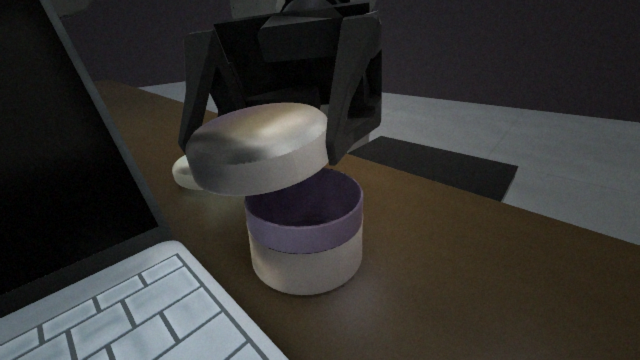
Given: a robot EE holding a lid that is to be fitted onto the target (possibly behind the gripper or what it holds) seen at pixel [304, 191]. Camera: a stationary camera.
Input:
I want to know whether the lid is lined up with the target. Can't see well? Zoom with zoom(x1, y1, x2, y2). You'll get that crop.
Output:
zoom(120, 0, 480, 360)
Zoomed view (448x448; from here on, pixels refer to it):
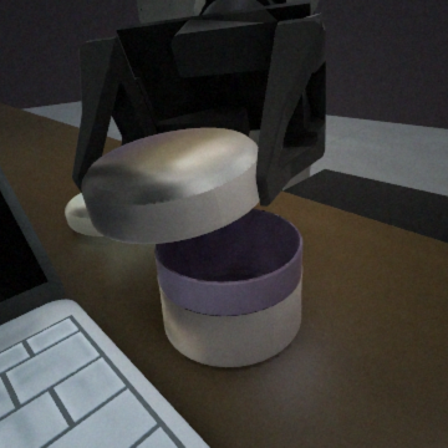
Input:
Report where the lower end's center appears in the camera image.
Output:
[181, 195]
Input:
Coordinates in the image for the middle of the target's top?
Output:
[229, 238]
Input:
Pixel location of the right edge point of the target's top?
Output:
[300, 231]
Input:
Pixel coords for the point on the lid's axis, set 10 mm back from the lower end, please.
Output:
[175, 173]
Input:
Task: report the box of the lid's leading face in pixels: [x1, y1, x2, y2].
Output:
[93, 160, 266, 247]
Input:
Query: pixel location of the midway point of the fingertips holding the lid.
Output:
[167, 192]
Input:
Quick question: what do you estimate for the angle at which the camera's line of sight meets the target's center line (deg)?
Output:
60
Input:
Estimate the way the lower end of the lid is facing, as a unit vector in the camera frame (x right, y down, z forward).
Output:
[0.12, 0.83, 0.54]
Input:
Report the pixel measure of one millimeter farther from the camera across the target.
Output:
1.2
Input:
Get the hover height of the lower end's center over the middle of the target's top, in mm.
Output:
19.2
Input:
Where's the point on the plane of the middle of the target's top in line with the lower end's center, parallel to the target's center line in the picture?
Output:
[186, 235]
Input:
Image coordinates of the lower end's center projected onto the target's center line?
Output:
[226, 197]
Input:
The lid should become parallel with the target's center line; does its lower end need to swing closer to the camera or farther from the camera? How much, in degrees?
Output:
4 degrees closer
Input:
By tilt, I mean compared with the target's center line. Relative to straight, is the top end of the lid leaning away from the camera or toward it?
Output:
It leans 4 degrees toward the camera.
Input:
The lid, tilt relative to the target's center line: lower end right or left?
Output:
Right
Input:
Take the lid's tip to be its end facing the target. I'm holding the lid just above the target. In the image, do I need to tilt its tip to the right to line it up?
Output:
No
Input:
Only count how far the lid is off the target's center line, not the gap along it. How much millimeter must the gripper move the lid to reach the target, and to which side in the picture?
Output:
18.2 mm to the right
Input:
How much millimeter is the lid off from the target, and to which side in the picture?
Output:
18.2 mm to the left
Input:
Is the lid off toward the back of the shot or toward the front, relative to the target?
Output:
Toward the back
